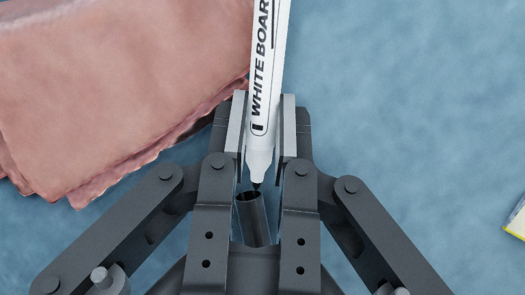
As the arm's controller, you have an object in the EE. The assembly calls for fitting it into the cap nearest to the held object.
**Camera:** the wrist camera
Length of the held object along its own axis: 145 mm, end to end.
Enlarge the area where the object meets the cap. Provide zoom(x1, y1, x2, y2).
zoom(220, 140, 320, 240)
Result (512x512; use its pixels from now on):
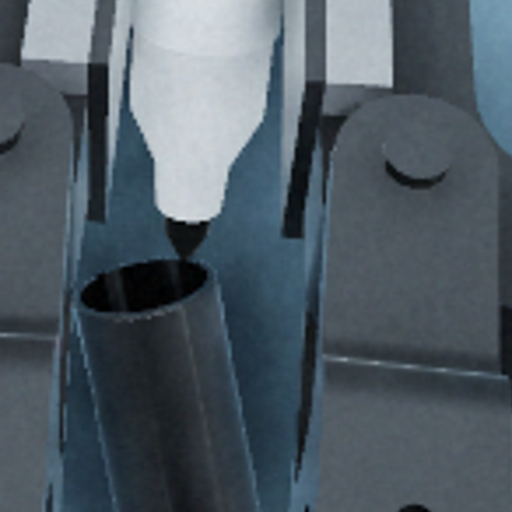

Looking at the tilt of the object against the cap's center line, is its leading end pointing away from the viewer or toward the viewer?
away

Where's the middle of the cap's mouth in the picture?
[143, 285]

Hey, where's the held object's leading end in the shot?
[184, 254]

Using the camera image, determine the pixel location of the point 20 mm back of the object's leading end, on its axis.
[199, 79]

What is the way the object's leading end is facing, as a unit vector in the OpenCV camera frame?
[-0.08, 0.88, 0.47]

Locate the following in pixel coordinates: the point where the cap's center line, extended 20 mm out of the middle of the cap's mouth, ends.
[108, 98]

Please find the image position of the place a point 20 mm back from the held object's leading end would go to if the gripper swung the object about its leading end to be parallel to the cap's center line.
[149, 63]

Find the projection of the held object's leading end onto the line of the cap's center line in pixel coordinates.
[137, 253]

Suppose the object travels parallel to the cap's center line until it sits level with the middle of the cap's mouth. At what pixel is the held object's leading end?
[190, 287]
